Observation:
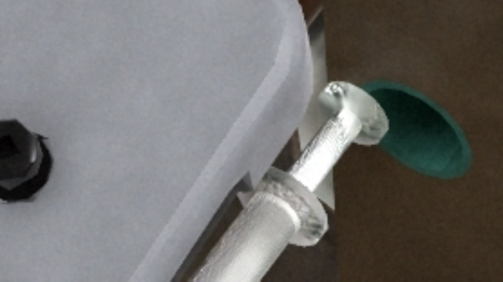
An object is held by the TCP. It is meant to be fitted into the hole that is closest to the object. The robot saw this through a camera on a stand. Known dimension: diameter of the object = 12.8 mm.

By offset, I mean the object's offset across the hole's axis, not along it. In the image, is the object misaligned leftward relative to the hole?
Yes
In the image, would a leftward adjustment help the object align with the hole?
No
